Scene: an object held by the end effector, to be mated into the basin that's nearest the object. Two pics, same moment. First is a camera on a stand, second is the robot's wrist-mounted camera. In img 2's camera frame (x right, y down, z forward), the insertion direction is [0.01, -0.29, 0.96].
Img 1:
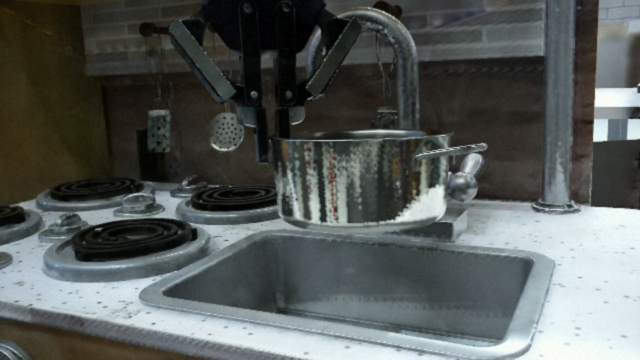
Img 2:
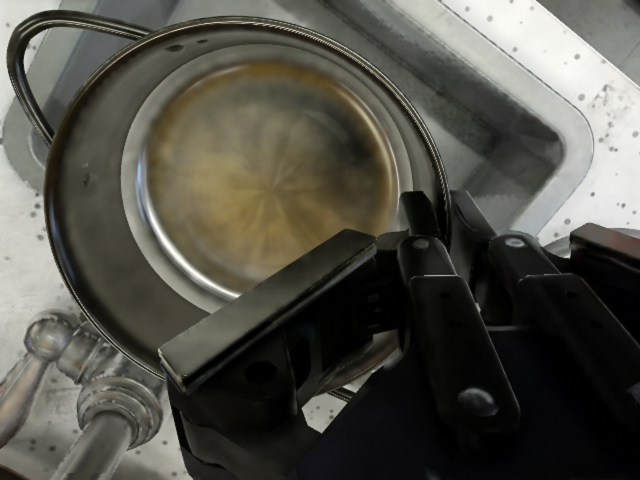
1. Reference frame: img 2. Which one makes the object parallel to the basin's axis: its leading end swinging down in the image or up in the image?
Down
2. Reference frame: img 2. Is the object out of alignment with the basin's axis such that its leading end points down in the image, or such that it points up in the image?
Up
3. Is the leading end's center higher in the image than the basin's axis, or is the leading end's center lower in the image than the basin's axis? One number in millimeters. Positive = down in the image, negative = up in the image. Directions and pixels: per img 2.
13.3
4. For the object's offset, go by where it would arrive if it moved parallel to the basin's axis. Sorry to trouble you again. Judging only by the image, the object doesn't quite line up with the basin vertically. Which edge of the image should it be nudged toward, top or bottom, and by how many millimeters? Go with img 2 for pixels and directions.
Top, 13.3 mm
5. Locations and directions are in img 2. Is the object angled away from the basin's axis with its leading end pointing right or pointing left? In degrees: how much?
Right, 1°
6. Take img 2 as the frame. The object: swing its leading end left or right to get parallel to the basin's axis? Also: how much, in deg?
Left, 1°
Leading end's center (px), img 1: (361, 220)
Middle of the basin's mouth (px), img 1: (354, 275)
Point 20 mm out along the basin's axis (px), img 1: (353, 247)
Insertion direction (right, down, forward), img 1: [0.04, 0.98, 0.19]
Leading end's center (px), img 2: (270, 189)
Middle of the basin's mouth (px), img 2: (296, 149)
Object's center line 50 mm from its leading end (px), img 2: (251, 225)
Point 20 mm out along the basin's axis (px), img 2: (294, 154)
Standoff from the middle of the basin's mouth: 35.8 mm
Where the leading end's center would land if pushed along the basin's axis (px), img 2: (278, 176)
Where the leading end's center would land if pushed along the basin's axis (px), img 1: (363, 268)
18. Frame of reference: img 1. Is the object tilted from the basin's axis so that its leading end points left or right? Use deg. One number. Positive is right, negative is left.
-1
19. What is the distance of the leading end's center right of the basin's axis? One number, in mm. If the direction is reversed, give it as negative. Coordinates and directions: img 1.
6.5
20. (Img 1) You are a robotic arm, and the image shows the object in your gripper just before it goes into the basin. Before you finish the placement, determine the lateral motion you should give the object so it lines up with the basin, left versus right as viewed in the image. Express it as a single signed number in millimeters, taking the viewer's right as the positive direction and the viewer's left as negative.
-6.5 mm
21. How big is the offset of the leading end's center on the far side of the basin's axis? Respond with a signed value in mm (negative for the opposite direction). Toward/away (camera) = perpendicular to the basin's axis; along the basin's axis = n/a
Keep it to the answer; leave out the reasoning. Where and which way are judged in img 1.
15.0
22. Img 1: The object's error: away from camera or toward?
Away from the camera.
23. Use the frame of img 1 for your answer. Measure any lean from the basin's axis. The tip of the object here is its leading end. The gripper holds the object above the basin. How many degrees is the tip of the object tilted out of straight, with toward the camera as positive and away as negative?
+4°
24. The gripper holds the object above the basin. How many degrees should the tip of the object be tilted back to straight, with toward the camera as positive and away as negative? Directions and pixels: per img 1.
-4°
